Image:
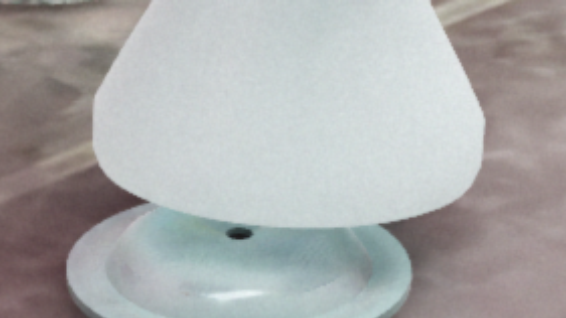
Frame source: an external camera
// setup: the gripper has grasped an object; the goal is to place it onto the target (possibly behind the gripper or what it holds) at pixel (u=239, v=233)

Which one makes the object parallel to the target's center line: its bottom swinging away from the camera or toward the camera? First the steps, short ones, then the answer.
If it were straight, the object would be seen about 65° from end-on
It's seen about 70° from end-on
Its rear end leans 70 - 65 = 5° away from the camera, so its bottom points toward the camera
Answer: away

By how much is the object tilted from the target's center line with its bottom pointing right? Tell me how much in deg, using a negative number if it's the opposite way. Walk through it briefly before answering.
Bottom at (286, 160)
20 mm back along its center line: (293, 32)
If it were straight, that would be at (288, 36)
The difference has a component of 4.7 px right
At about 6.81 px/mm, that's 4.7 / 6.81 = 0.7 mm
Its rear end leans asin(0.7 / 20) = 2° that way, so its bottom points left
Answer: -2

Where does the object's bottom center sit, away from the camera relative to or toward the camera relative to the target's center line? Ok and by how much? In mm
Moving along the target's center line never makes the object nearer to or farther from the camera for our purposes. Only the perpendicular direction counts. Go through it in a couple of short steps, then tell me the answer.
Bottom at (286, 160), target at (239, 233)
Gap along the axis ≈ 4.9 mm
Pushed straight on, it lands at (286, 189)
Its miss has a component of 44.1 px away from the camera
Scale that way ≈ 2.95 px/mm
Offset = 44.1 / 2.95 = 14.9 mm
Answer: 14.9 mm away
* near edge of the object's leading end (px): (288, 229)
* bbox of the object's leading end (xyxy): [93, 97, 478, 229]
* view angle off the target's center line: 64°
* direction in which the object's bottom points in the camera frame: [-0.05, 0.93, 0.37]
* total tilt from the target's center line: 6°
